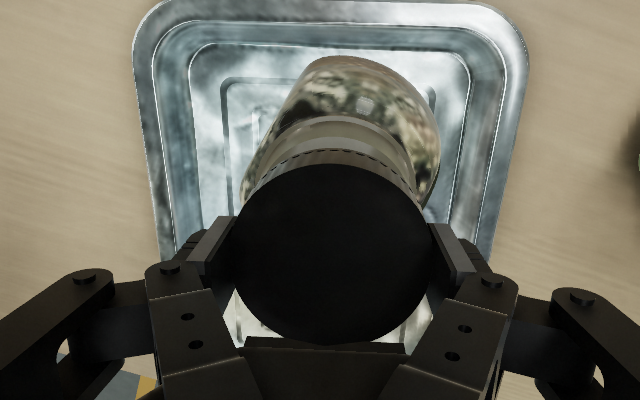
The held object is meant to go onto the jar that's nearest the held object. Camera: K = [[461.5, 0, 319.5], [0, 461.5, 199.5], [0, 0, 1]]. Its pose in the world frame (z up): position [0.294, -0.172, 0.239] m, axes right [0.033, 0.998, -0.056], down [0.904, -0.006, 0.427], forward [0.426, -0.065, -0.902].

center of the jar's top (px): (333, 210)
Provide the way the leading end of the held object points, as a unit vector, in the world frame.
[0.10, -0.01, -0.99]
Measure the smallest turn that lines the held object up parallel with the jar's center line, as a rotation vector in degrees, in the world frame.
[1, 6, 0]
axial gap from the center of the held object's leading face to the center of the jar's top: 9.6 mm
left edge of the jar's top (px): (256, 205)
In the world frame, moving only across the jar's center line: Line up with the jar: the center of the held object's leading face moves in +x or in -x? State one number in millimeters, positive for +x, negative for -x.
-5.6
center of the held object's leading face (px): (331, 237)
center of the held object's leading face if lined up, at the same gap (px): (332, 223)
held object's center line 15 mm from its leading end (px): (330, 257)
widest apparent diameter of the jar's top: 153 px
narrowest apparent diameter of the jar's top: 138 px
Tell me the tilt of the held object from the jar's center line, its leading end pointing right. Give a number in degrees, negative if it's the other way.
0
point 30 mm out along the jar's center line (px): (330, 255)
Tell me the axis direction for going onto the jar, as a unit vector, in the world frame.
[0.00, 0.00, -1.00]
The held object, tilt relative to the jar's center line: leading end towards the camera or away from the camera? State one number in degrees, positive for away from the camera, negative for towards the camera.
6
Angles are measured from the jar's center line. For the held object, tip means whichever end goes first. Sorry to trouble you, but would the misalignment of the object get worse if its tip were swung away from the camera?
Yes
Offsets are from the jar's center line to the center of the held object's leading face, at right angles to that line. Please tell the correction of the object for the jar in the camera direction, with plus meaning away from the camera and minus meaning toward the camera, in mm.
-5.6 mm
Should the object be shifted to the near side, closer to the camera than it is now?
Yes
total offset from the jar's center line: 5.6 mm
